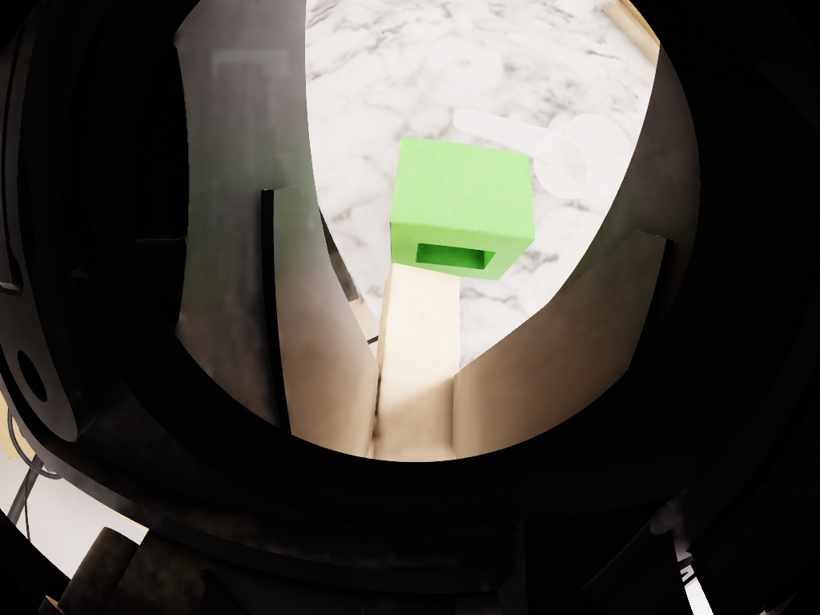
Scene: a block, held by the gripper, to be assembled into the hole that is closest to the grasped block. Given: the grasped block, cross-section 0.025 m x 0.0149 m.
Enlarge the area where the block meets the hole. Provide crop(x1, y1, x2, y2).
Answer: crop(260, 180, 570, 490)
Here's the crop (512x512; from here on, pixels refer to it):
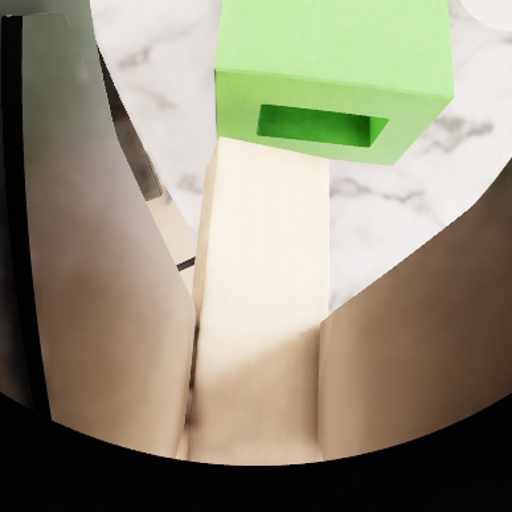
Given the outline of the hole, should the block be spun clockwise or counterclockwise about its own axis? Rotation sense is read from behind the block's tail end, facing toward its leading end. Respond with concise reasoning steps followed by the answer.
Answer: Across its leading end, its midline runs from (211, 152) to (317, 173)
Matched to the hole, that would run from (210, 158) to (320, 168)
So it's rolled about 12° clockwise
Answer: Counterclockwise
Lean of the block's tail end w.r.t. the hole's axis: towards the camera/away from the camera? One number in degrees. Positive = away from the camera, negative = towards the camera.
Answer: -12
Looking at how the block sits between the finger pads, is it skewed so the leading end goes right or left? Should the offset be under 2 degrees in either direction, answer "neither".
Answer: neither
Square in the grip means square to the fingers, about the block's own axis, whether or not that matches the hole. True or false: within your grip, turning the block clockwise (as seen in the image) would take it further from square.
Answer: True
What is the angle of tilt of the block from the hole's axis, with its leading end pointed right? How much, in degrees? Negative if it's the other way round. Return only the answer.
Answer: -2
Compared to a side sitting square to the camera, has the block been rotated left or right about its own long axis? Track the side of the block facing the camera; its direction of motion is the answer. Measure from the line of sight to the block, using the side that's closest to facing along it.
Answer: Right
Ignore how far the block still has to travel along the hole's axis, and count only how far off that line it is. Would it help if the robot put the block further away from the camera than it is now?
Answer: Yes
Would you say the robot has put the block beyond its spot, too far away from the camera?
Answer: No
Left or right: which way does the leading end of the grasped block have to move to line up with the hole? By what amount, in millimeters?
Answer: Right, 11.9 mm
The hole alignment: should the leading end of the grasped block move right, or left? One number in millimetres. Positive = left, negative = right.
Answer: -11.9
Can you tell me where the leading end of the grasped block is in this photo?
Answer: (265, 163)
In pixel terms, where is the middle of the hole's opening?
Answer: (319, 127)
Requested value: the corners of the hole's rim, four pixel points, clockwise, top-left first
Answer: (260, 103), (390, 118), (369, 148), (256, 135)
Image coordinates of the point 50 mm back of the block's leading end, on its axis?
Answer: (252, 388)
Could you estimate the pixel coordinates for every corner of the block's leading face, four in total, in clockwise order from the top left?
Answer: (218, 134), (329, 157), (306, 188), (205, 168)
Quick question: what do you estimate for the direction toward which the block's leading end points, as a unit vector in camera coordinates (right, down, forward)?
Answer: [0.06, -0.89, 0.45]
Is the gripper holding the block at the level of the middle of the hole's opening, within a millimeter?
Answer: No
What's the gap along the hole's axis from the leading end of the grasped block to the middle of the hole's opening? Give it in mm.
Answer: 11.6 mm
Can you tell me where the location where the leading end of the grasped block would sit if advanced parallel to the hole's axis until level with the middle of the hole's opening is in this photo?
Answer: (269, 116)
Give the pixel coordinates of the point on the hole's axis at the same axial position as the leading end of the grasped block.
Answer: (317, 173)
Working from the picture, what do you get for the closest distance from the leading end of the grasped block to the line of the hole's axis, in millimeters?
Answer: 12.7 mm
